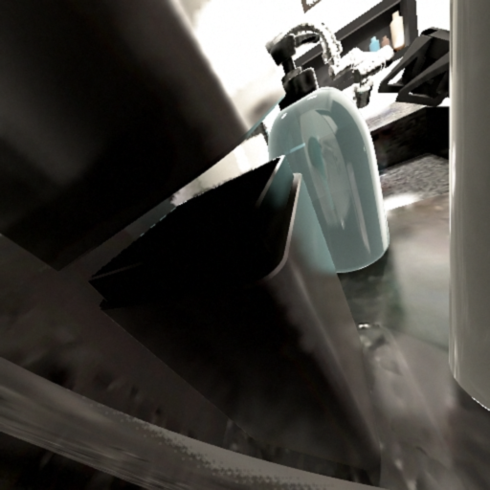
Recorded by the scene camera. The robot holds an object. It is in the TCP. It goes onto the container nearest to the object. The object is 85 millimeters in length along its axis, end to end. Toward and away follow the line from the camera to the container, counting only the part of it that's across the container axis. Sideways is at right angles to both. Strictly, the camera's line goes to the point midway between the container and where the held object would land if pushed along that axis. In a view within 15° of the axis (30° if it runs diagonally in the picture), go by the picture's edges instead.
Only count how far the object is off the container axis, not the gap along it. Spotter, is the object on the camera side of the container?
Yes
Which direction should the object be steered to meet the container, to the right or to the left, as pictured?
It should be steered to the left.
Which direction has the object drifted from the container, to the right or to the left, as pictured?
It has drifted to the right.
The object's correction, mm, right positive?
-2.3 mm
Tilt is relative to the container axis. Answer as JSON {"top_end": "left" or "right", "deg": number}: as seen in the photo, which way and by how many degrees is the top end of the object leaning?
{"top_end": "left", "deg": 7}
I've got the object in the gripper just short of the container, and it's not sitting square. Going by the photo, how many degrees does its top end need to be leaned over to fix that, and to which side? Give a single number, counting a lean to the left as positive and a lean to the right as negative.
-7°
